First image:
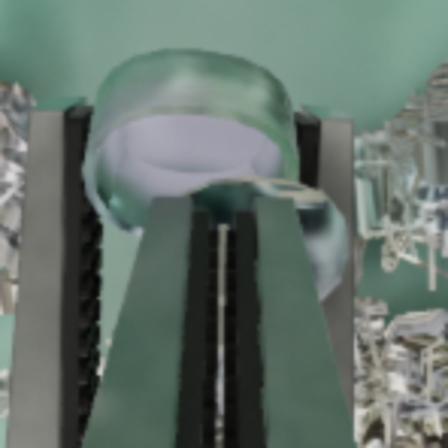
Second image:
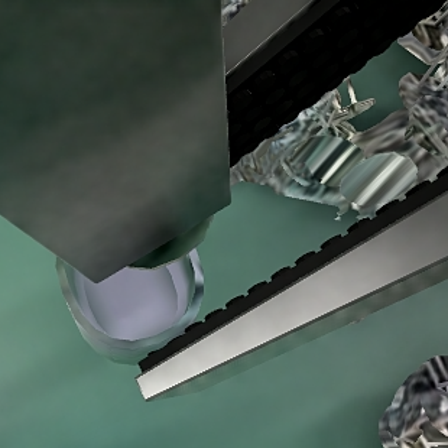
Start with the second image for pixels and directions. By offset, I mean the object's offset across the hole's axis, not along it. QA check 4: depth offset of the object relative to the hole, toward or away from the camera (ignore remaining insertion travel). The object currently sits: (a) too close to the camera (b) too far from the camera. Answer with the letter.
b

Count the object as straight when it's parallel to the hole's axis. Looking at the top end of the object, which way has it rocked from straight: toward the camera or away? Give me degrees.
Toward the camera, 7°

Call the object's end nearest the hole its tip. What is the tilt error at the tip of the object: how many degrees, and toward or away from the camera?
7° away from the camera

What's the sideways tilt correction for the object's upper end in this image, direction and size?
Right, 12°

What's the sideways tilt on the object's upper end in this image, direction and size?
Left, 12°

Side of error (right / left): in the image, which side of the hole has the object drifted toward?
Right

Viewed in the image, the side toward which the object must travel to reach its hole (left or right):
Left

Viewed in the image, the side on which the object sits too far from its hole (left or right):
Right
